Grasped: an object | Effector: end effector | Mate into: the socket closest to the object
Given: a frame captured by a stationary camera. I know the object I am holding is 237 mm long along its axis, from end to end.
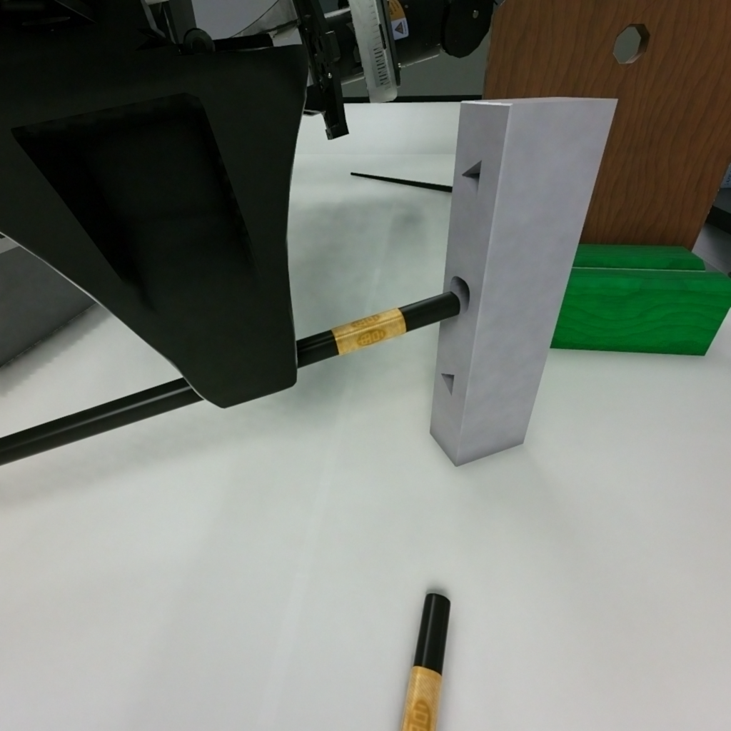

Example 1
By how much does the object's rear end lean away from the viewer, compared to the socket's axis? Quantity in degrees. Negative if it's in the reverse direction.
8
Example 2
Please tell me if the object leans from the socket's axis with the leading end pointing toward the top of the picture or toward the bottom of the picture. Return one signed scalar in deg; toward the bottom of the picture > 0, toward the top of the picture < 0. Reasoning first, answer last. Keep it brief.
Leading end at (456, 302)
50 mm back along its center line: (288, 357)
If it were straight, that would be at (285, 338)
The difference has a component of 19.8 px toward the bottom of the picture
At about 3.84 px/mm, that's 19.8 / 3.84 = 5.2 mm
Its rear end leans asin(5.2 / 50) = 6° that way, so its leading end points toward the top of the picture
Final answer: -6
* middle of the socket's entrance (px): (459, 294)
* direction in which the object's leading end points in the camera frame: [0.94, -0.32, 0.15]
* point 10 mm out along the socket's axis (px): (428, 301)
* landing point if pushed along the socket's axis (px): (461, 301)
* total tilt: 10°
